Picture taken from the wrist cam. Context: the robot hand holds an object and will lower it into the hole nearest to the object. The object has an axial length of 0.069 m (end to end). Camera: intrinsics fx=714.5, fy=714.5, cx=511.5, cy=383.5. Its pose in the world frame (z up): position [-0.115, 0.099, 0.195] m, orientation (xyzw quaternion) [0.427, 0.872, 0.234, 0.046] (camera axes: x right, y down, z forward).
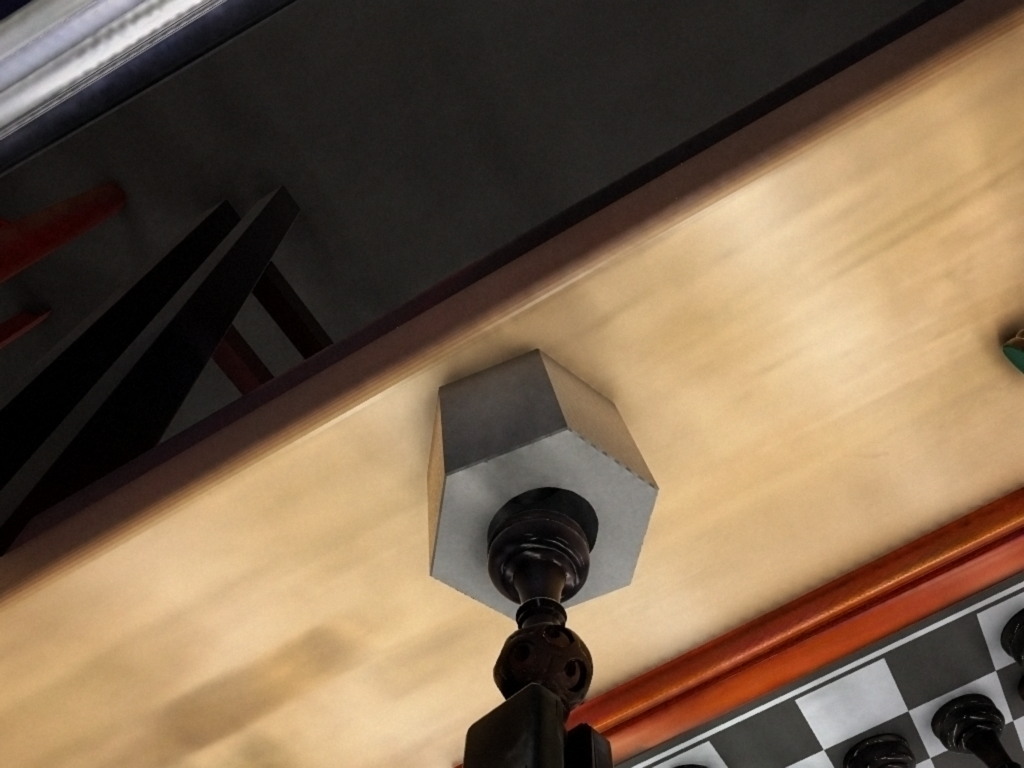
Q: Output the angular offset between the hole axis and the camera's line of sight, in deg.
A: 39.7°
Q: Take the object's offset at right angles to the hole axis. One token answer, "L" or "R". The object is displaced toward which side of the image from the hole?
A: L
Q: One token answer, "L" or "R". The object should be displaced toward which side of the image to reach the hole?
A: R
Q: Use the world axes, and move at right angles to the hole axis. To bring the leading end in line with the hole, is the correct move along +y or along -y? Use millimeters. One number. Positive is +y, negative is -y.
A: -0.6
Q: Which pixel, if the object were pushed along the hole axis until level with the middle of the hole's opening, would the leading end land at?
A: (537, 543)
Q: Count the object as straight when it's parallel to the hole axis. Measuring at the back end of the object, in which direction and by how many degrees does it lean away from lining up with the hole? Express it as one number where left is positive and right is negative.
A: +7.2°
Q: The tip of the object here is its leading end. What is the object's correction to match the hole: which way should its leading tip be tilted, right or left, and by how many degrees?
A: Left, 7.2 degrees
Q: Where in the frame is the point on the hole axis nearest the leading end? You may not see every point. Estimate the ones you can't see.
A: (544, 538)
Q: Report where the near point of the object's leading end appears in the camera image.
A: (528, 507)
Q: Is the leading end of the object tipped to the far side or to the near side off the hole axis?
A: Far side
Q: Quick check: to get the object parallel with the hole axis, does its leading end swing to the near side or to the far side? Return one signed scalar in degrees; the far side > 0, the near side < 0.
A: -2.3
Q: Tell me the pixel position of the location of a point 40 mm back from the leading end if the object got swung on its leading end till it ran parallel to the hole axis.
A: (564, 661)
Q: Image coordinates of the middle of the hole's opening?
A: (543, 534)
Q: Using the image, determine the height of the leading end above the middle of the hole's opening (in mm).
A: 1.9 mm
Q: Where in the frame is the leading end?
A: (538, 548)
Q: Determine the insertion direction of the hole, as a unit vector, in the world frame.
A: [0.00, 0.00, -1.00]
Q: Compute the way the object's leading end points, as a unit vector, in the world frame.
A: [-0.07, 0.11, -0.99]
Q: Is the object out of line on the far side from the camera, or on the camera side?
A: On the far side from the camera, 2.7 mm.
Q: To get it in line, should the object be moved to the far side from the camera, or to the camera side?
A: To the camera side, 2.7 mm.
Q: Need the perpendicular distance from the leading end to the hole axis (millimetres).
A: 3.6 mm
